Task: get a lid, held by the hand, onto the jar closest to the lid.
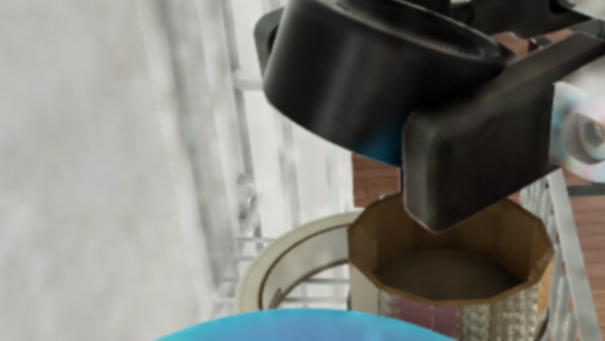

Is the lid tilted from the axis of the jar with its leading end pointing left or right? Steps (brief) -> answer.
Leading end at (371,119)
10 mm back along its center line: (390,70)
If it were straight, that would be at (369,71)
The difference has a component of 20.8 px right
At about 5.55 px/mm, that's 20.8 / 5.55 = 3.7 mm
Its upper end leans asin(3.7 / 10) = 22° that way, so its leading end points left
Answer: left
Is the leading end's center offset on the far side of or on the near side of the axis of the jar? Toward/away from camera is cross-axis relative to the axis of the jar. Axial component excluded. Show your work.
Leading end at (371,119), jar at (447,239)
Gap along the axis ≈ 19.5 mm
Pushed straight on, it lands at (374,204)
Its miss has a component of 34.5 px to the far side
Scale that way ≈ 2.99 px/mm
Offset = 34.5 / 2.99 = 11.5 mm
Answer: far side
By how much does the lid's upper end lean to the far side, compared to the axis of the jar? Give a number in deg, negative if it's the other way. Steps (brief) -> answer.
If it were straight, the lid would be seen about 62° from end-on
It's seen about 74° from end-on
Its upper end leans 74 - 62 = 12° to the far side, so its leading end points to the near side
Answer: 12
